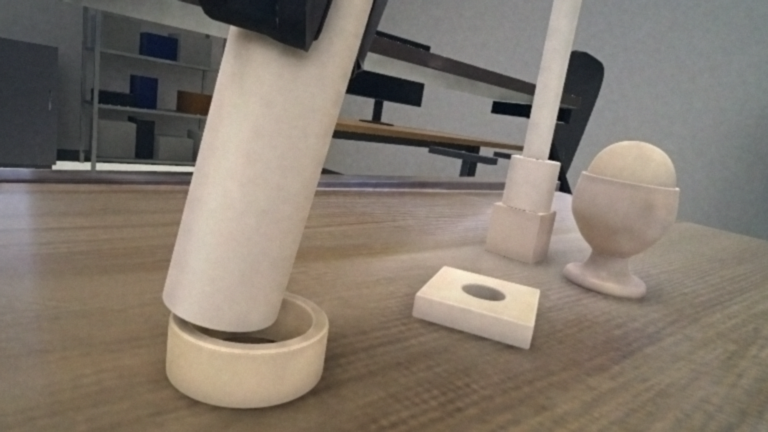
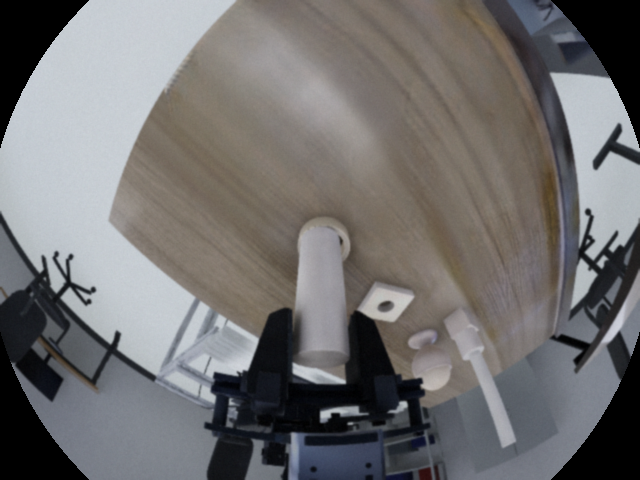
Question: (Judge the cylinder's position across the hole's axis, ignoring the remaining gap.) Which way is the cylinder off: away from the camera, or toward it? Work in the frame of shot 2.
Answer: toward

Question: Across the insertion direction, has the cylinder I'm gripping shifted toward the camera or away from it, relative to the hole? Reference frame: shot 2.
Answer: It has shifted toward the camera.

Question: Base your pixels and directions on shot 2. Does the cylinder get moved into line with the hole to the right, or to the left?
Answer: right

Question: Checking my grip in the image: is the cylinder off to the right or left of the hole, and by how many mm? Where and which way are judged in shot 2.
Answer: Left, 2.7 mm

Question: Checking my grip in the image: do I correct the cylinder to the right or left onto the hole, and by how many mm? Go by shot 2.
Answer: Right, 2.7 mm

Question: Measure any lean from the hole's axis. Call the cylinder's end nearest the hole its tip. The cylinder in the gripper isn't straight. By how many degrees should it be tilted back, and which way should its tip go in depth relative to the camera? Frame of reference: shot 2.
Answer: 9°, tip away from the camera

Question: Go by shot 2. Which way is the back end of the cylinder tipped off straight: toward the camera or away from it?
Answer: The back end is tipped away from the camera.

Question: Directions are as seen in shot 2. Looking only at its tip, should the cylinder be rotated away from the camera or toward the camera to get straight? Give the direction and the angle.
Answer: Away from the camera, 9°
